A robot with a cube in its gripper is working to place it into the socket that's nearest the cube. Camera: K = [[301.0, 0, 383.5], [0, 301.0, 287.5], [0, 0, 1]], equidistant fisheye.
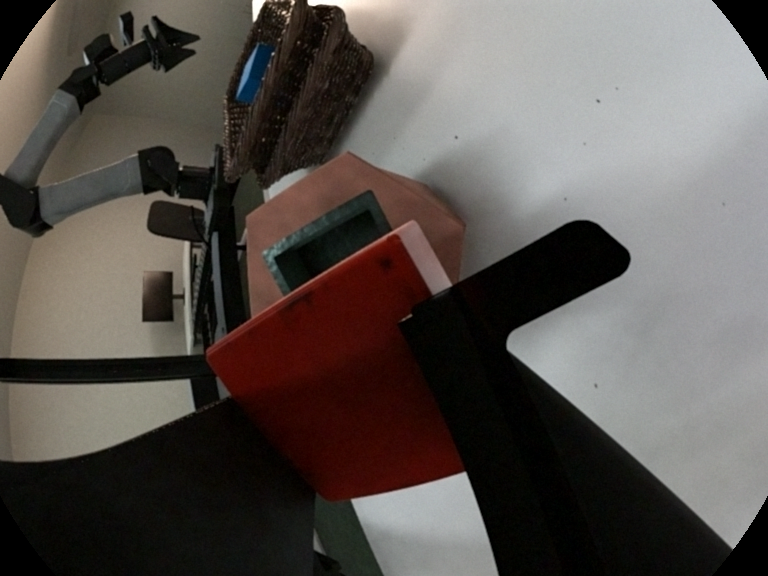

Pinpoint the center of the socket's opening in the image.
(342, 283)

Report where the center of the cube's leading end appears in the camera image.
(387, 321)

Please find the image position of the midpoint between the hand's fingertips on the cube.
(371, 344)

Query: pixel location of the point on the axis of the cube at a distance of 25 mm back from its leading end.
(373, 356)

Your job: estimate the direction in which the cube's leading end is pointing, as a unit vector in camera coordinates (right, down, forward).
[0.16, -0.26, 0.95]

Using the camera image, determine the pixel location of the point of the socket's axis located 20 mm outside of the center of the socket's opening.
(328, 296)

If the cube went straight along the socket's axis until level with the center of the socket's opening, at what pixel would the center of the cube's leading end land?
(396, 296)

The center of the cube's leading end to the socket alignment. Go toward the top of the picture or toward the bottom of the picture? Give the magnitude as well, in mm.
5.0 mm up

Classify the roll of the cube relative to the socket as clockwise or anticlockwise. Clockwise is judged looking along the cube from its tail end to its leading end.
anticlockwise

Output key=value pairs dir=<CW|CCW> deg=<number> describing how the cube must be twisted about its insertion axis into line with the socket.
dir=CW deg=4

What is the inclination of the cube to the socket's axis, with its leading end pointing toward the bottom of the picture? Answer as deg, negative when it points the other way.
0

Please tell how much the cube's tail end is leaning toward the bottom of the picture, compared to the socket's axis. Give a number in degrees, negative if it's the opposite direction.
0

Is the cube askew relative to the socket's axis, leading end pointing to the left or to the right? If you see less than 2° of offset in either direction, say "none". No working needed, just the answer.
none

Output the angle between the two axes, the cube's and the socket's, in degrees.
0
